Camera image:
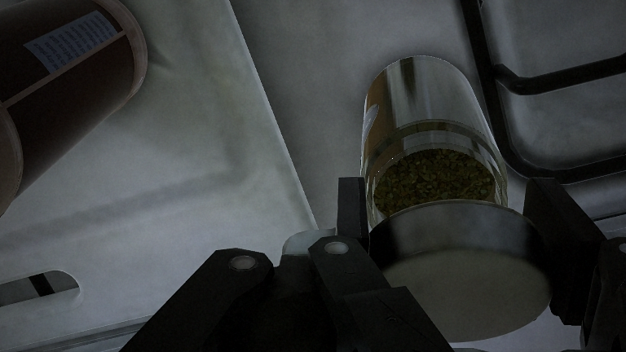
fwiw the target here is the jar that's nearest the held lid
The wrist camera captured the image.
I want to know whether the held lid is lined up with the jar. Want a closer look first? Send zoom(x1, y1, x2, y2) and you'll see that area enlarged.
zoom(290, 62, 580, 352)
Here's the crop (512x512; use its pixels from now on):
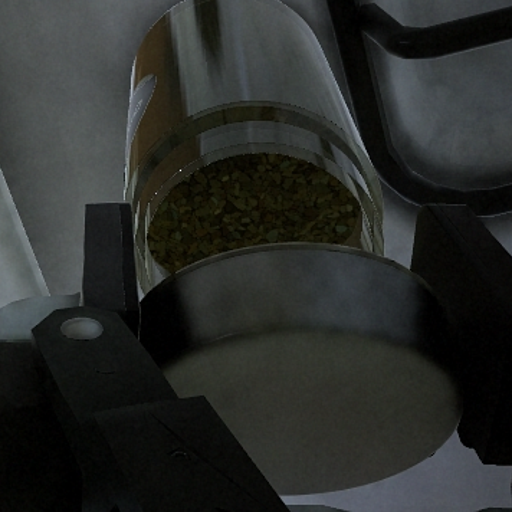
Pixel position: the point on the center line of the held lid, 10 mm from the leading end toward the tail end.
[289, 400]
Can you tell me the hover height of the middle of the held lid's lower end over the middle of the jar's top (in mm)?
22.6 mm
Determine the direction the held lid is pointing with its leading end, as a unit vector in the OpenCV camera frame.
[0.05, -0.75, 0.66]
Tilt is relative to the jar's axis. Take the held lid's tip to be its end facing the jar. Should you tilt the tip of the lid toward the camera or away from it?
away
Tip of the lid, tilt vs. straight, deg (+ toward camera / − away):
22°
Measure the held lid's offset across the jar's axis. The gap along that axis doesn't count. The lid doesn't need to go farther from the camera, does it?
No, it doesn't.
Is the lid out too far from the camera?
Yes
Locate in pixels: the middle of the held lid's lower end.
[282, 340]
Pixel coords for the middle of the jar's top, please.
[257, 256]
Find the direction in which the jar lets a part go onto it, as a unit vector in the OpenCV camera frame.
[0.10, -0.44, 0.89]
